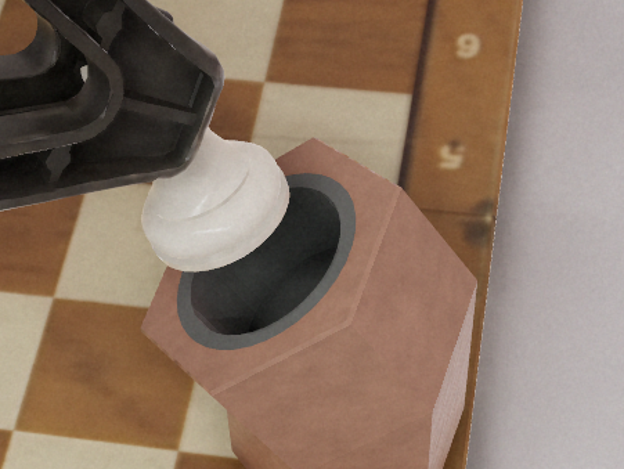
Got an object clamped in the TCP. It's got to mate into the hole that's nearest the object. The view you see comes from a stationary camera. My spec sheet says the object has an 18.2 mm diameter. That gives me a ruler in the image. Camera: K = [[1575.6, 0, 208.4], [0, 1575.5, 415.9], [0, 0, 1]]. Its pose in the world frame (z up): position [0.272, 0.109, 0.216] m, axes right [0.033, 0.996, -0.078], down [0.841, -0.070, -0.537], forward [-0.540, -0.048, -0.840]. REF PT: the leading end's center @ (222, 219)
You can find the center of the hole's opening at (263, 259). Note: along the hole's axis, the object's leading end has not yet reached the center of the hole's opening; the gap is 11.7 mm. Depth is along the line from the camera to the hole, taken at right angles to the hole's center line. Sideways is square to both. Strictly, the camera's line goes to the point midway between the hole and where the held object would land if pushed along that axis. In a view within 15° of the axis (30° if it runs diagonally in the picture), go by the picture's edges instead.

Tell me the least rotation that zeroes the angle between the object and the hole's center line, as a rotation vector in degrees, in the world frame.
[9, 4, 3]
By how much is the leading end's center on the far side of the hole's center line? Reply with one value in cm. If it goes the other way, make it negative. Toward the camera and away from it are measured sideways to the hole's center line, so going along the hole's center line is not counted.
-0.4
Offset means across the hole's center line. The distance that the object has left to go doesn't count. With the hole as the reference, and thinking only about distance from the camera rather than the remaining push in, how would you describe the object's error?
Closer to the camera than the target
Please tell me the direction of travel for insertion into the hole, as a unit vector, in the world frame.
[0.10, 0.50, -0.86]
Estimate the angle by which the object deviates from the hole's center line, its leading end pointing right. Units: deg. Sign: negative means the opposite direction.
-11
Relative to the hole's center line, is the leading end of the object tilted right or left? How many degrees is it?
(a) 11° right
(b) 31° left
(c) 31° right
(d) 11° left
d
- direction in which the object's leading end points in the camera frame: [0.42, 0.62, 0.66]
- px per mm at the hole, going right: 7.8
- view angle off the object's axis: 54°
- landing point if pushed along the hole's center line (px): (274, 273)
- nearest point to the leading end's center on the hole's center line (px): (211, 205)
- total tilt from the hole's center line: 11°
